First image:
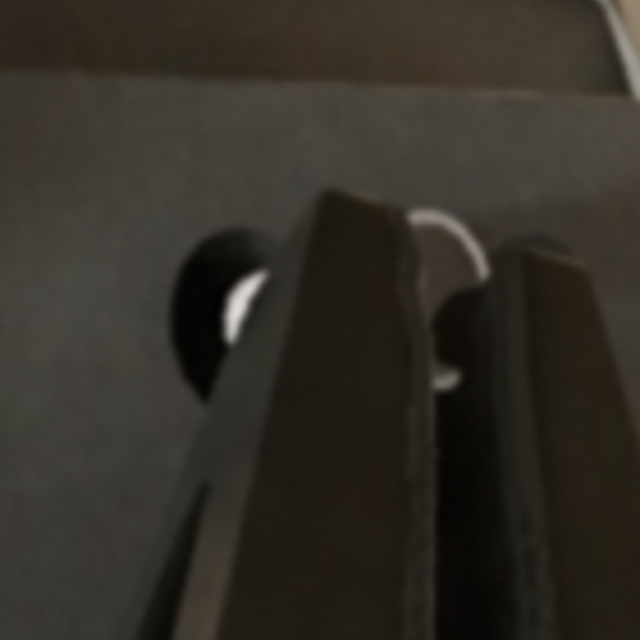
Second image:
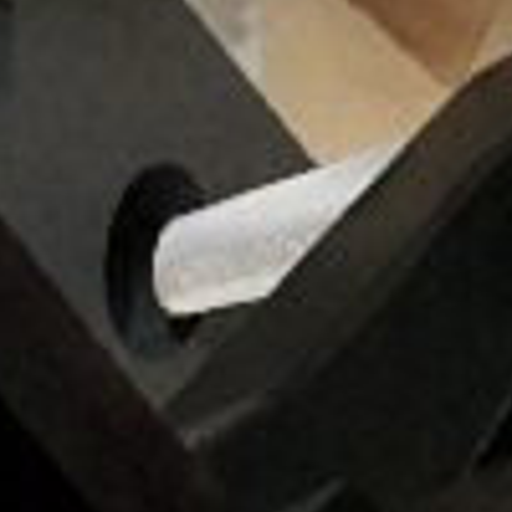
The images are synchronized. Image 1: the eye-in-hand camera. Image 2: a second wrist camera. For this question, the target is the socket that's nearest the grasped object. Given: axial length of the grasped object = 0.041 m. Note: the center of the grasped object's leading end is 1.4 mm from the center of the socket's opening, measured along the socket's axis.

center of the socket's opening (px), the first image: [246, 325]
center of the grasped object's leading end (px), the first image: [261, 326]
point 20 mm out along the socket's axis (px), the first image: [400, 309]
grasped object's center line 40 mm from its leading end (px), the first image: [426, 300]
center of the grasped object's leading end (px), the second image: [182, 264]
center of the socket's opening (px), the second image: [160, 261]
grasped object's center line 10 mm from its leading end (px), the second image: [293, 233]
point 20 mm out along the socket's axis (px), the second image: [443, 243]
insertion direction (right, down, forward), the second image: [-0.86, 0.13, 0.49]
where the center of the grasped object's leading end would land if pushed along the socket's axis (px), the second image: [163, 266]
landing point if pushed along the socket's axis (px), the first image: [251, 327]
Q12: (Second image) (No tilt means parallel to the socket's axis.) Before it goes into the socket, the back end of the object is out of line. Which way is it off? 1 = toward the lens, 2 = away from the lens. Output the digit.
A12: 1
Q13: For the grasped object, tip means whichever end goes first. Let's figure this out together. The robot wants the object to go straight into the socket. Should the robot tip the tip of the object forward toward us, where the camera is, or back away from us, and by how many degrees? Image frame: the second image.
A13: Forward toward us, 12 degrees.
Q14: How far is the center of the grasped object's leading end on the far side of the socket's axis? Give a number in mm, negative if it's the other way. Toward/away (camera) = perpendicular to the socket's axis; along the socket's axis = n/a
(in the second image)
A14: 0
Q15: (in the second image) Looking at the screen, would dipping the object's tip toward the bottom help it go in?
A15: No
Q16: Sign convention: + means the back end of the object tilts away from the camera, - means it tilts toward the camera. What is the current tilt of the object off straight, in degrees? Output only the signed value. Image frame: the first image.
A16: -15
